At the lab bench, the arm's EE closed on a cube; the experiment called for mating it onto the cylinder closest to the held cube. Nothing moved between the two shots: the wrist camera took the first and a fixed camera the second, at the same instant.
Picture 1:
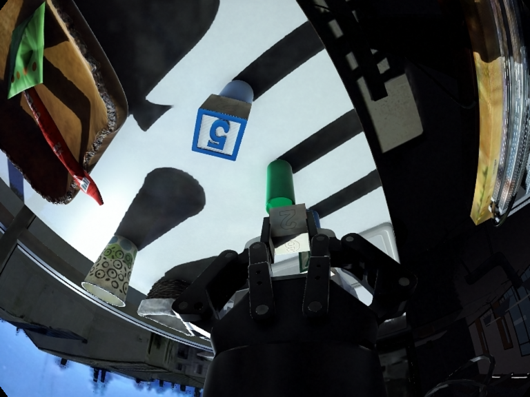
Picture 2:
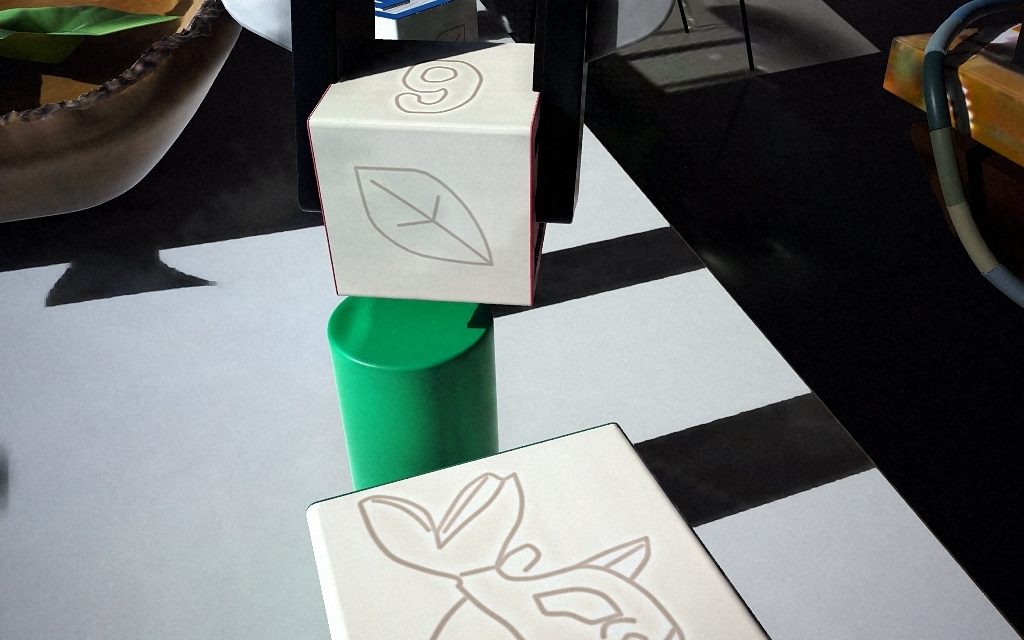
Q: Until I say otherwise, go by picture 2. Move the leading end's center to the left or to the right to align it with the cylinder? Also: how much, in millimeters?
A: 8 mm left
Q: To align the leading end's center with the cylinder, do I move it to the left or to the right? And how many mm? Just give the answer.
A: 8 mm left
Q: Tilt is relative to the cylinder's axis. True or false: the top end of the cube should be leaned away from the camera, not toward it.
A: True
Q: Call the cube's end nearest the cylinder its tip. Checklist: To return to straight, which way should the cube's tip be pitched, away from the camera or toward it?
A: The tip should be pitched 5° toward the camera.
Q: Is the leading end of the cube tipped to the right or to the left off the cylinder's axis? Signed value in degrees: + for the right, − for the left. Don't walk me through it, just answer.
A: 0
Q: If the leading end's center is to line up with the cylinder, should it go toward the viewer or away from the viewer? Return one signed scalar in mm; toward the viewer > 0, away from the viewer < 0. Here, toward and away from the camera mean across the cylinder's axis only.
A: 0
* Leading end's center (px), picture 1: (288, 215)
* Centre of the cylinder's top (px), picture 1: (280, 208)
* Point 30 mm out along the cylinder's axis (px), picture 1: (281, 233)
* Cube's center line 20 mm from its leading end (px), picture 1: (290, 234)
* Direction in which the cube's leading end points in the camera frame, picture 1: [-0.01, -0.73, 0.68]
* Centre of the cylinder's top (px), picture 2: (410, 316)
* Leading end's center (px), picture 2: (450, 249)
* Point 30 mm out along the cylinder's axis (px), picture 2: (394, 154)
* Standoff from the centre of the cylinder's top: 12 mm
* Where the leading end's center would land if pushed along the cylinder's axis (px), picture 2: (454, 312)
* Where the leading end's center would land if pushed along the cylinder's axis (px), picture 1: (288, 205)
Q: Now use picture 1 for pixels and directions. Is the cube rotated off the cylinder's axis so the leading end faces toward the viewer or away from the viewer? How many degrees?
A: 5° toward
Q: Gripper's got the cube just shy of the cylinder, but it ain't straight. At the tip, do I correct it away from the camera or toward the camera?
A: Away
